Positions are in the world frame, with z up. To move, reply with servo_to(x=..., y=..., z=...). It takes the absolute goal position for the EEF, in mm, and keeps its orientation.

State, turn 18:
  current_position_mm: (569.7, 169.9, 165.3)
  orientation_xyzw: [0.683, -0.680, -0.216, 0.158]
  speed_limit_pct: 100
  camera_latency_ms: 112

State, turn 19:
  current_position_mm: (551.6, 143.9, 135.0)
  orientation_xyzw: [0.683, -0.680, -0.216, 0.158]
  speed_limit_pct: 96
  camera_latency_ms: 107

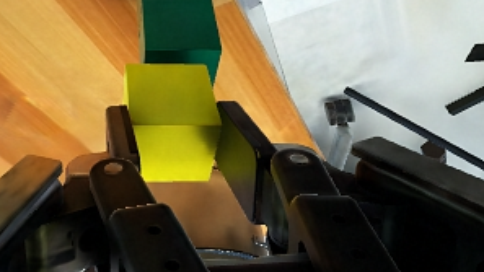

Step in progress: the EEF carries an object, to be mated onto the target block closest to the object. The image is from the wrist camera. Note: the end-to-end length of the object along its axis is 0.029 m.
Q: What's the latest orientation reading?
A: [0.683, -0.680, -0.216, 0.158]
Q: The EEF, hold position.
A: servo_to(x=551.6, y=143.9, z=135.0)
